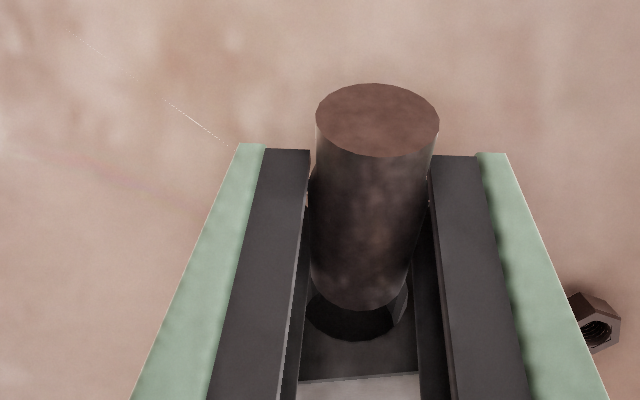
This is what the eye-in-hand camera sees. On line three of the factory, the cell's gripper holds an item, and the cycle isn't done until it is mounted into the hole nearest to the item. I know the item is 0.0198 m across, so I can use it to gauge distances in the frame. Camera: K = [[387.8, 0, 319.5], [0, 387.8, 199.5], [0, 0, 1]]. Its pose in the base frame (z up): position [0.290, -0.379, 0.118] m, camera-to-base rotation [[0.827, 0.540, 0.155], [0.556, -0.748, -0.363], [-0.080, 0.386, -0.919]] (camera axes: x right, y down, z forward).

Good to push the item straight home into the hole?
No. Move the item 3 mm towards the camera. Then slide it straight in.
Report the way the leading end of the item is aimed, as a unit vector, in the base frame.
[0.48, -0.77, -0.42]
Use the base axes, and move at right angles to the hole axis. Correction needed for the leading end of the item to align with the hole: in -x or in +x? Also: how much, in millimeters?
0 mm
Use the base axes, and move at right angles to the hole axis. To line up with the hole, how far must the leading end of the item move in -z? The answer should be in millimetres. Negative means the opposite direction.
-3
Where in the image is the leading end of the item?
x=357, y=266
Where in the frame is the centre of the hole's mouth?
x=352, y=286
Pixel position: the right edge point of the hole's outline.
x=408, y=295
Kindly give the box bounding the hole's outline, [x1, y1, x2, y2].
[296, 241, 408, 342]
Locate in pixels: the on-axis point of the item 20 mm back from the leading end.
x=365, y=203
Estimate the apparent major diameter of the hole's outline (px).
112
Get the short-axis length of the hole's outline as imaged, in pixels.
99
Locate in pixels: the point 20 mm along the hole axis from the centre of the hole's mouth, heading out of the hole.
x=359, y=229
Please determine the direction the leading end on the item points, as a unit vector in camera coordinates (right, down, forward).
[0.00, 0.67, 0.74]
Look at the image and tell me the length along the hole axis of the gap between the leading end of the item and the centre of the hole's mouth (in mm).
3
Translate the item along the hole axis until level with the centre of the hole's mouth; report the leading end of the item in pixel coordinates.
x=356, y=274
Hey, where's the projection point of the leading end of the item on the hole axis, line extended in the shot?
x=352, y=279
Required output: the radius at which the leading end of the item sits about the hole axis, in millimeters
3
